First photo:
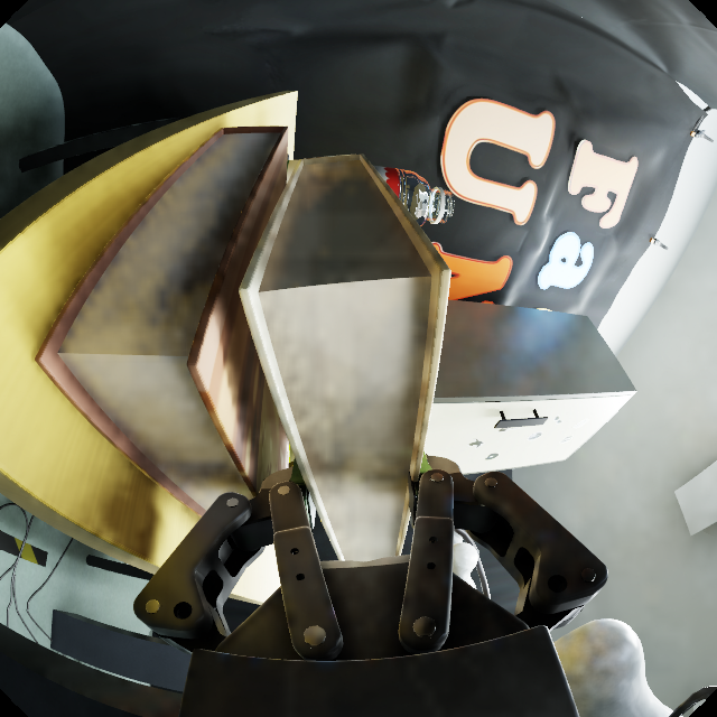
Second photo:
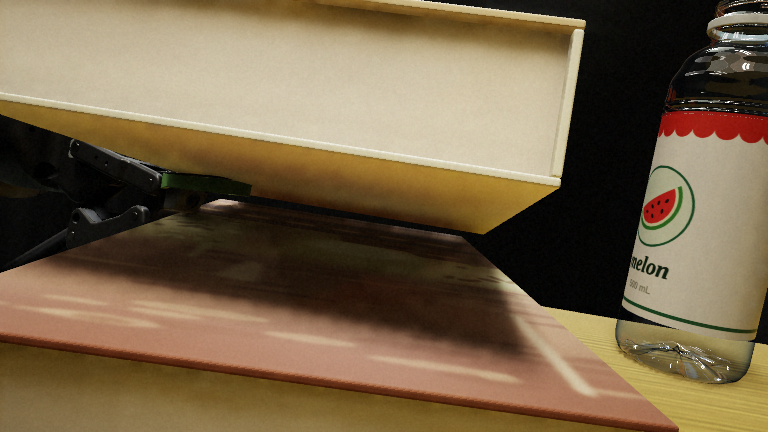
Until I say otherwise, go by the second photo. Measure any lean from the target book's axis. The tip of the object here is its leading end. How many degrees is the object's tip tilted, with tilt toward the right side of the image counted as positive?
-2°

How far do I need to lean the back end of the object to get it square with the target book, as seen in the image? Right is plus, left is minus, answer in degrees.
-2°

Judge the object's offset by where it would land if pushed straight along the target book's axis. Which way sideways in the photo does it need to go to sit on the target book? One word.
right

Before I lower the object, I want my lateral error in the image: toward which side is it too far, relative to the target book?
The left.

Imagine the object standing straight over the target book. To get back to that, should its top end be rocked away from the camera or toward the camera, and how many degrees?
Toward the camera, 10 degrees.

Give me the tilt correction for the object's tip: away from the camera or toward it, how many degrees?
Away from the camera, 10°

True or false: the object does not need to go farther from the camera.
True

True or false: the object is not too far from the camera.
False
